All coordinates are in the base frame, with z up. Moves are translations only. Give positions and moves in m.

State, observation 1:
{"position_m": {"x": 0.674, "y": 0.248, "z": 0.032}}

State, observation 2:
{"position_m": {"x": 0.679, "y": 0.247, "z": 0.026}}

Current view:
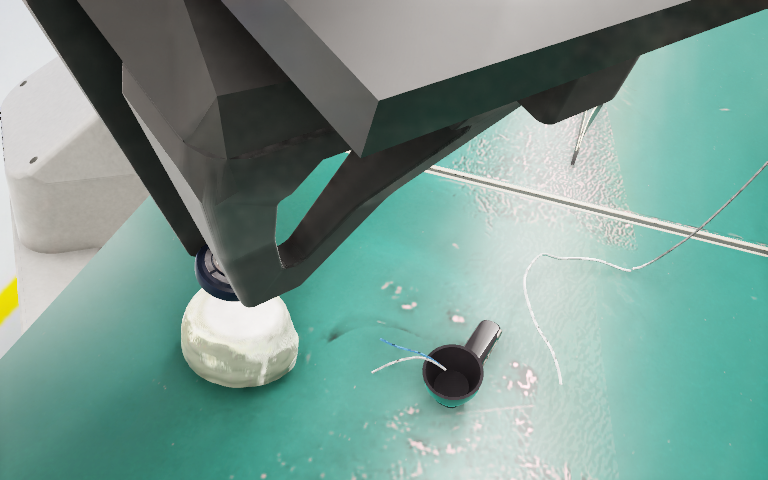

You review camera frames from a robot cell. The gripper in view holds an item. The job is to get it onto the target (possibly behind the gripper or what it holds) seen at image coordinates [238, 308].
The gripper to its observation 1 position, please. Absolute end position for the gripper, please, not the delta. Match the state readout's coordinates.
{"x": 0.674, "y": 0.248, "z": 0.032}
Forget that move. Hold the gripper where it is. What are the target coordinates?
{"x": 0.679, "y": 0.247, "z": 0.026}
